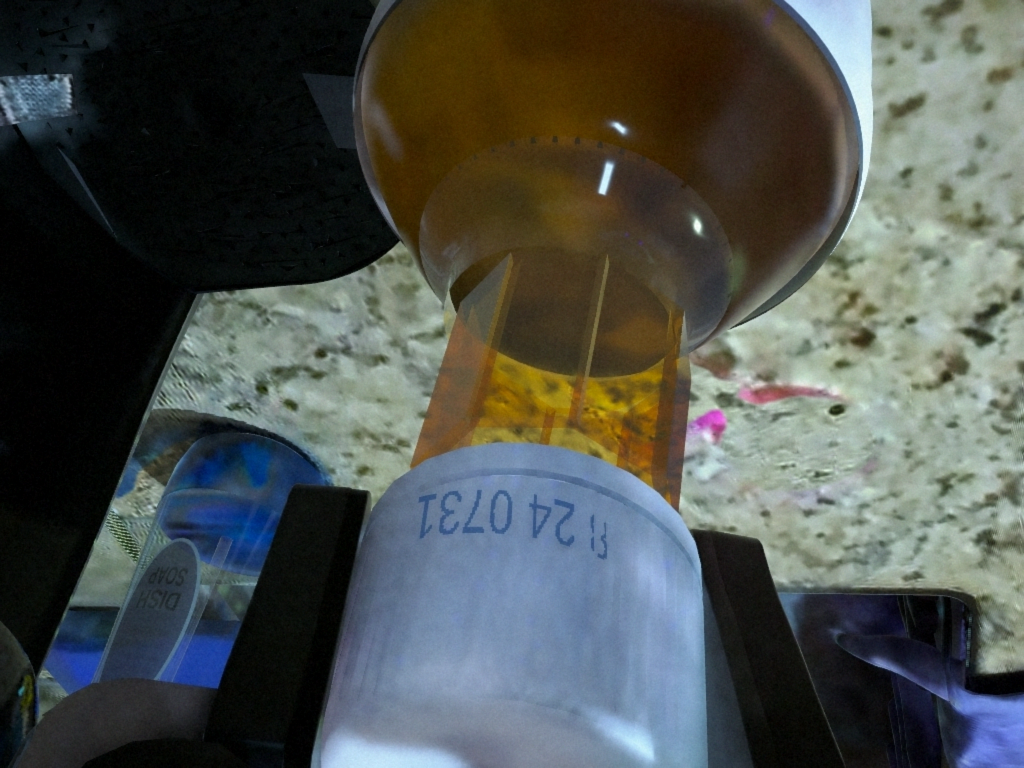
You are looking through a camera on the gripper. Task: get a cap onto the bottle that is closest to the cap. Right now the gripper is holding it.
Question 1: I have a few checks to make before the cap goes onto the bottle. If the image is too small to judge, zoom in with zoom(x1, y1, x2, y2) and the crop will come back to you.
zoom(200, 158, 810, 768)
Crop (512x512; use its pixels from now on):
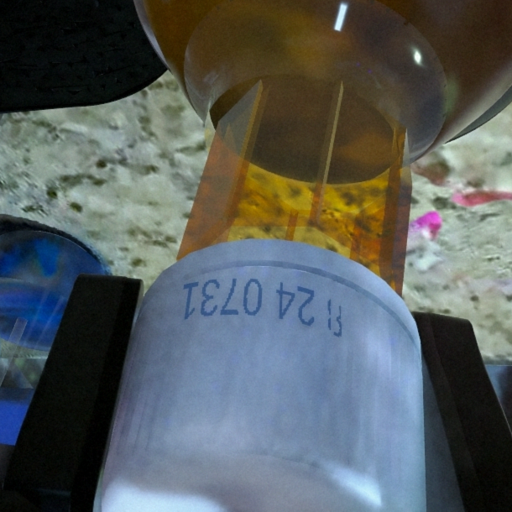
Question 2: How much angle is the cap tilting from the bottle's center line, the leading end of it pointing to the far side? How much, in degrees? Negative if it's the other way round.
9
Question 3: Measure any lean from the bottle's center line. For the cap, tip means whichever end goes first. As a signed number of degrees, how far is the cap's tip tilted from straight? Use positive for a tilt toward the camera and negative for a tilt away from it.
-9°
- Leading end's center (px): (276, 345)
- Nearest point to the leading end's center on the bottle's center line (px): (276, 344)
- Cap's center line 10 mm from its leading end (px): (266, 421)
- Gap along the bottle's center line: 0.7 cm
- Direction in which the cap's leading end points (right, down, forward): [0.11, -0.62, 0.78]
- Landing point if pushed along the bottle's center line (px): (288, 291)
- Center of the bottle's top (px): (287, 290)
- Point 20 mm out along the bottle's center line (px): (254, 451)
